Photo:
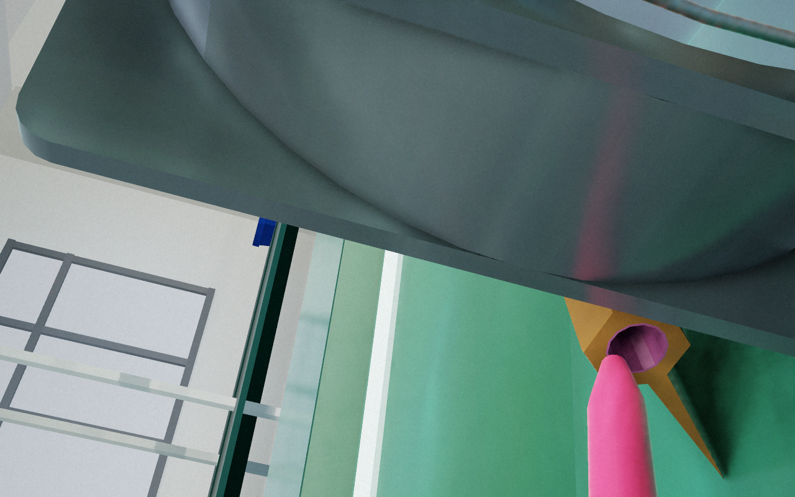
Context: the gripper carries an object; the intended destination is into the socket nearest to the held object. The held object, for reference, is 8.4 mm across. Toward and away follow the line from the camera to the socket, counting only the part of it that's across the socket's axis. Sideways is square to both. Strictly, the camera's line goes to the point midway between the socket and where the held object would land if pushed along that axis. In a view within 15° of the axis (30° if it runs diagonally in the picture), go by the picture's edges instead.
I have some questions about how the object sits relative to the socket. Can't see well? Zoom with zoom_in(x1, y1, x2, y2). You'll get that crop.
zoom_in(460, 227, 730, 497)
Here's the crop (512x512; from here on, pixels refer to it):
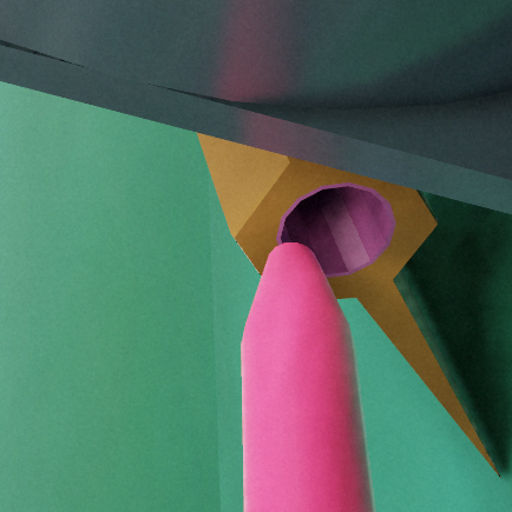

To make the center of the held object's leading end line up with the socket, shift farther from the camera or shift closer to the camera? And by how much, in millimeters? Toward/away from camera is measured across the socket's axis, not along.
farther, 2.9 mm

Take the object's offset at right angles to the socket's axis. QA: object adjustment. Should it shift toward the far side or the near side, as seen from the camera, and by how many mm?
Far side, 2.9 mm

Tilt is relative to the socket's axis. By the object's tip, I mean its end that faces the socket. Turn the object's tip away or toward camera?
toward

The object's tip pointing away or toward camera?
away

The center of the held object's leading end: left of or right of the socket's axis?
left

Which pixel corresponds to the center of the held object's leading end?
(291, 262)

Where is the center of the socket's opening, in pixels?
(335, 231)

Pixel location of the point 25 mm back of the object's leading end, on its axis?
(305, 460)

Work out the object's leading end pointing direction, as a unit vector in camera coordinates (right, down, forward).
[0.19, -0.42, 0.89]

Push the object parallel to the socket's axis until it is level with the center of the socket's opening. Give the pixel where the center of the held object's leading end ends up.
(277, 224)

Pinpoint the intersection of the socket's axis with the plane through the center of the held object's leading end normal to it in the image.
(352, 269)
